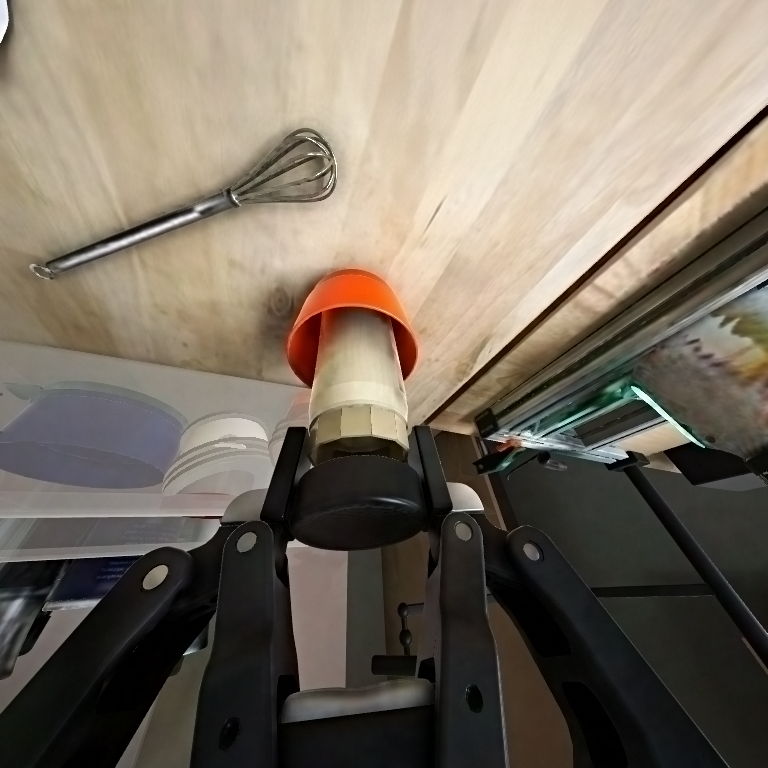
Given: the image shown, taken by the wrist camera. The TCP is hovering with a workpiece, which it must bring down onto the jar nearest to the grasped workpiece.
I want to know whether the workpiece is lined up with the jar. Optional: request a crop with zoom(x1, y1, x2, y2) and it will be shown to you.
zoom(260, 400, 440, 580)
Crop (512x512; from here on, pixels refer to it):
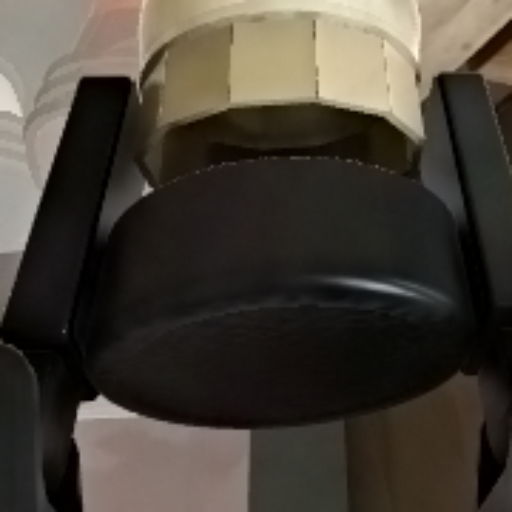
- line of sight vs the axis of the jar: 68°
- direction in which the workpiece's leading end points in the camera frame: [-0.07, -0.66, 0.75]
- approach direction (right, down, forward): [-0.08, -0.77, 0.63]
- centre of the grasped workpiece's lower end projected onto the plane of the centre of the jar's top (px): (284, 171)
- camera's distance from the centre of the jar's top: 10.4 cm
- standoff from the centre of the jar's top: 11.4 mm
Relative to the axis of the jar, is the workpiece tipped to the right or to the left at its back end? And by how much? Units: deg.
left, 1°
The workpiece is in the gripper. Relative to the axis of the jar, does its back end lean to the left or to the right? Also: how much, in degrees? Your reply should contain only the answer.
left, 1°
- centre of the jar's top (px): (283, 165)
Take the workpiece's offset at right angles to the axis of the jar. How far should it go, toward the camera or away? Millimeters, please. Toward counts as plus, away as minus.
+2.3 mm
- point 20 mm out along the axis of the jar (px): (285, 314)
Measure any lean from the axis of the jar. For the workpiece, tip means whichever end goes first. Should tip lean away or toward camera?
toward
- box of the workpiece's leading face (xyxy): [106, 155, 455, 317]
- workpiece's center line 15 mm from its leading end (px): (285, 370)
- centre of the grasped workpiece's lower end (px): (285, 250)
